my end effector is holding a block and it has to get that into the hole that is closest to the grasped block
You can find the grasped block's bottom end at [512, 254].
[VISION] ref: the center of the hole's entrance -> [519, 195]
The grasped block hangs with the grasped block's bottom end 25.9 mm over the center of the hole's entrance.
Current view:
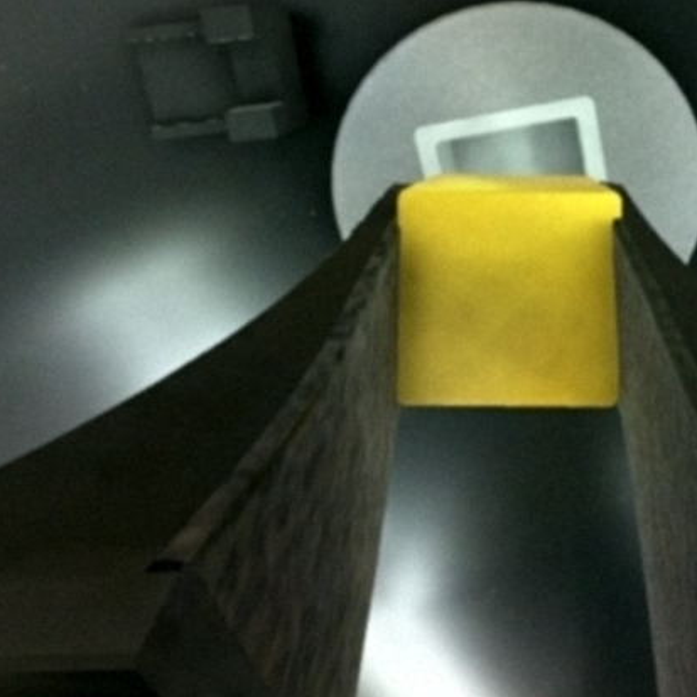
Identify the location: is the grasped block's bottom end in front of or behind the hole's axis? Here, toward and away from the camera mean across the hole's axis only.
Behind
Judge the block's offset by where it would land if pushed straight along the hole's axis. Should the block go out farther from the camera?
No
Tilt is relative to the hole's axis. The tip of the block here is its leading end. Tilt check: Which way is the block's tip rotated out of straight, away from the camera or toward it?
The tip is rotated 12.4° away from the camera.
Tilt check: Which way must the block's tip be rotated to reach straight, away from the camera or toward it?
The tip must be rotated 12.4° toward the camera.
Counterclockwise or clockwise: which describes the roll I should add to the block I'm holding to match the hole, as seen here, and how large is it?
Counterclockwise, 11.8°.
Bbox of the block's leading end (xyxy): [429, 173, 595, 333]
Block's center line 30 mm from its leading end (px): [508, 296]
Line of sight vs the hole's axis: 19.0°
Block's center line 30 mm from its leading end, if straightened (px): [504, 334]
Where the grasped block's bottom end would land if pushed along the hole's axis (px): [517, 211]
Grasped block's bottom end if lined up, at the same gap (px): [514, 234]
